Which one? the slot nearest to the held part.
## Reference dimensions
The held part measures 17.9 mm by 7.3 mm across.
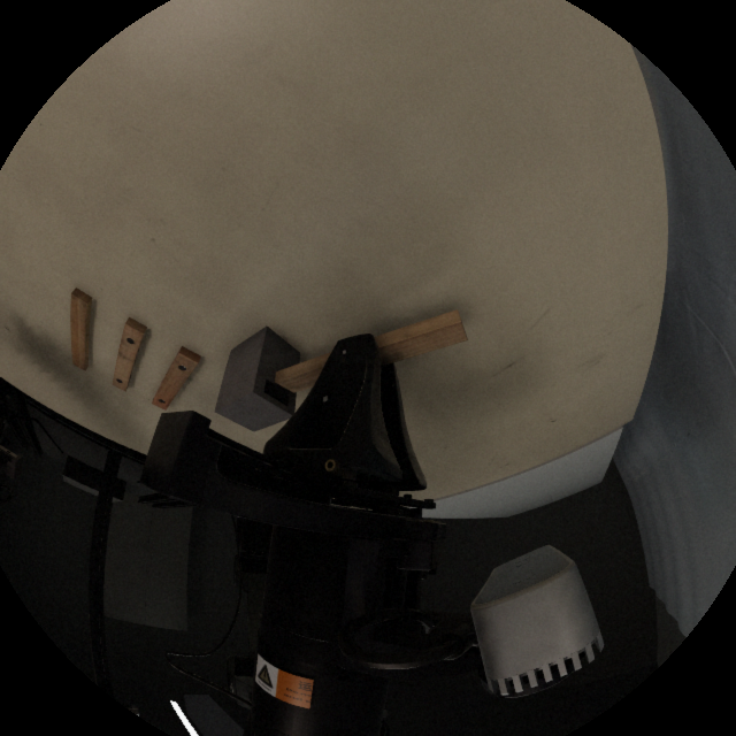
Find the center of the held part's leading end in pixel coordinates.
(284, 382)
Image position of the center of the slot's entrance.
(277, 393)
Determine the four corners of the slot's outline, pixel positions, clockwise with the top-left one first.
(266, 378), (289, 393), (288, 406), (263, 392)
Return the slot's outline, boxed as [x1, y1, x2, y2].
[263, 378, 289, 406]
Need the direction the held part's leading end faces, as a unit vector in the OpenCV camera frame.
[-0.89, 0.27, 0.36]
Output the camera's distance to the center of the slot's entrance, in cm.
17.4 cm
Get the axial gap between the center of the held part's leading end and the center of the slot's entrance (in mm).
2
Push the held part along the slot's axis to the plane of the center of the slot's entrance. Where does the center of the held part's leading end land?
(282, 383)
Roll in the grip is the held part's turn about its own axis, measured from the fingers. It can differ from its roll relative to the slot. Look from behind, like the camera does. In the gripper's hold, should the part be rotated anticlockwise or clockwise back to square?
It should be rotated clockwise by 6 degrees.
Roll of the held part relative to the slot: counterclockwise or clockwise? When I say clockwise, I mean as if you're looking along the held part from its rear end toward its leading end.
counterclockwise
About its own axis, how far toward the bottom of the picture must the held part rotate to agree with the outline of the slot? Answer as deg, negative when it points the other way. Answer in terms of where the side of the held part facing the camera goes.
-7
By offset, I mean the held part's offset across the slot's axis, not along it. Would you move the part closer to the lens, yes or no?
Yes
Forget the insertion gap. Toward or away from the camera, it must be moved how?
Toward the camera
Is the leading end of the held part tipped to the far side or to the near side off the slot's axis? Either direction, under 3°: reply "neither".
neither
